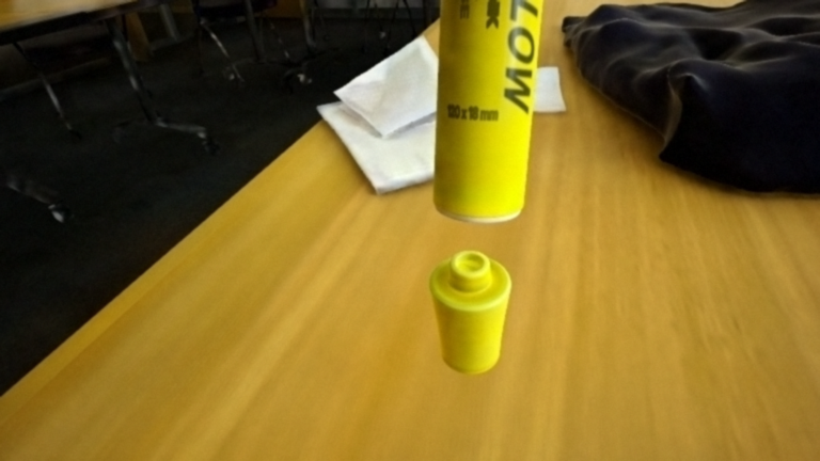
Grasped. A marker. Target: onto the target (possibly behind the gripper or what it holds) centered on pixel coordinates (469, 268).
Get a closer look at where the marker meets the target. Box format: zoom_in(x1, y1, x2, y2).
zoom_in(320, 40, 580, 300)
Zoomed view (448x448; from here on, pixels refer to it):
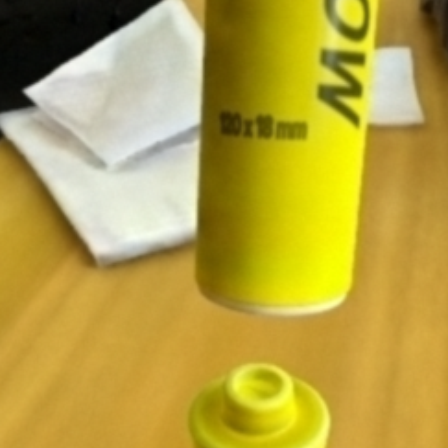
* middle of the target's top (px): (257, 394)
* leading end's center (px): (270, 290)
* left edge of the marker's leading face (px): (194, 286)
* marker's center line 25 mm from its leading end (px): (286, 71)
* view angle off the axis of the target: 49 deg
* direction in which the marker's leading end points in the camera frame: [-0.01, 0.92, 0.38]
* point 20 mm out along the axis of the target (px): (256, 262)
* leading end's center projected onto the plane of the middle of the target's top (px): (269, 388)
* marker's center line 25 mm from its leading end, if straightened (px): (272, 83)
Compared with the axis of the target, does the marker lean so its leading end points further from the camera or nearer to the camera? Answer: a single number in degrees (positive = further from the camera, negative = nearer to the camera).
-14
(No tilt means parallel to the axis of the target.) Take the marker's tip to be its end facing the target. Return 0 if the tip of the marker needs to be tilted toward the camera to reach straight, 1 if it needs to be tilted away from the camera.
1
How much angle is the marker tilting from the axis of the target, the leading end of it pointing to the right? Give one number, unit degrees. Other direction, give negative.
-3
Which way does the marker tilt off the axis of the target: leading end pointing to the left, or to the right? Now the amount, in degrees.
left, 3 deg
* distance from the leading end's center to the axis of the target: 1.9 mm
